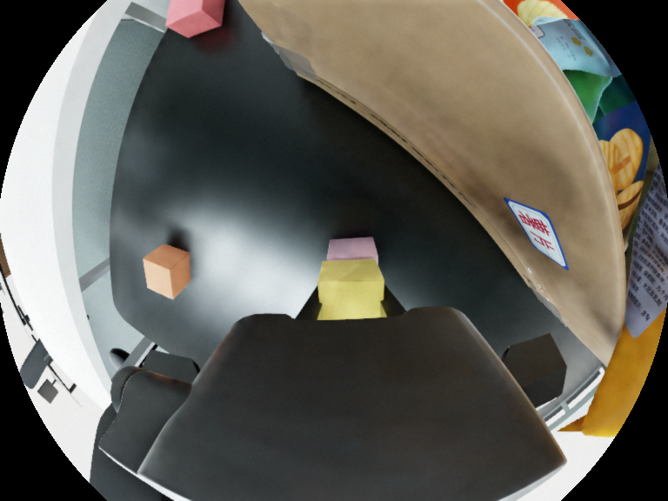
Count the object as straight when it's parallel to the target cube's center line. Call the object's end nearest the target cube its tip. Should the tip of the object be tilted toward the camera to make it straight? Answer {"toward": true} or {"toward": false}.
{"toward": true}
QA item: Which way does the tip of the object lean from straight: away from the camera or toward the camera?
The tip leans 8° away from the camera.
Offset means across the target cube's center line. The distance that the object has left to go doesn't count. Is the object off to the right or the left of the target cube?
It's off to the left.
